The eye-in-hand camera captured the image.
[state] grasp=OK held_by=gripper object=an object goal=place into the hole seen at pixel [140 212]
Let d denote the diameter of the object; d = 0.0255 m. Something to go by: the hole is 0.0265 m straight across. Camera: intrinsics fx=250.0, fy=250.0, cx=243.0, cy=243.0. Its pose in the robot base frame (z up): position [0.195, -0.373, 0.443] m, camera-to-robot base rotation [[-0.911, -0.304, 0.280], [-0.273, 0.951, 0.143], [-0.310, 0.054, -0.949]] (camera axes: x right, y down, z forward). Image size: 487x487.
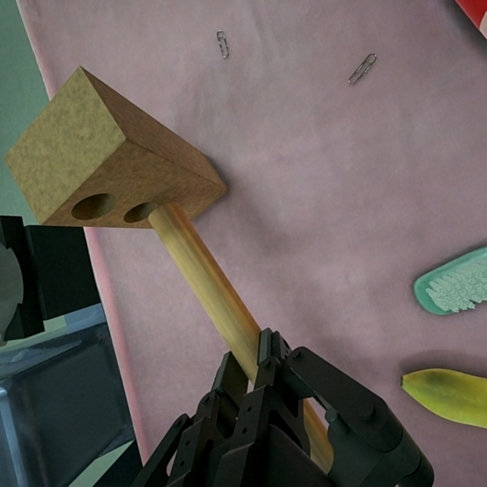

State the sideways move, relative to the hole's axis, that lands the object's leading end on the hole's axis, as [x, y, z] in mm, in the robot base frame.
[8.4, 10.9, 5.3]

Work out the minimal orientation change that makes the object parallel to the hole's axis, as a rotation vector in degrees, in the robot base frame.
[0, 1, 0]

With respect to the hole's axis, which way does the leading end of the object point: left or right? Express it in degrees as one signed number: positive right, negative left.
-0.6

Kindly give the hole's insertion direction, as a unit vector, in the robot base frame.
[0.79, -0.61, 0.00]

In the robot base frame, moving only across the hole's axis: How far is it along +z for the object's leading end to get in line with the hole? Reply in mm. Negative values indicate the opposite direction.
5.3
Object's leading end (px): (163, 211)
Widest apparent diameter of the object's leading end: 34 px
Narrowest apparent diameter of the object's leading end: 13 px
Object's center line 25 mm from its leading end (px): (180, 238)
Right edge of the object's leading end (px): (177, 203)
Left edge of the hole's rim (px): (124, 221)
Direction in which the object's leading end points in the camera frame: [-0.56, -0.82, 0.12]

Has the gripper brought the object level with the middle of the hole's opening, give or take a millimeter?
No
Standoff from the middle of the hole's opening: 8.5 mm
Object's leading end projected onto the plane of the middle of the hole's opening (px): (157, 202)
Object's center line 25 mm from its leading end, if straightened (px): (180, 238)
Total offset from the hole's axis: 14.7 mm
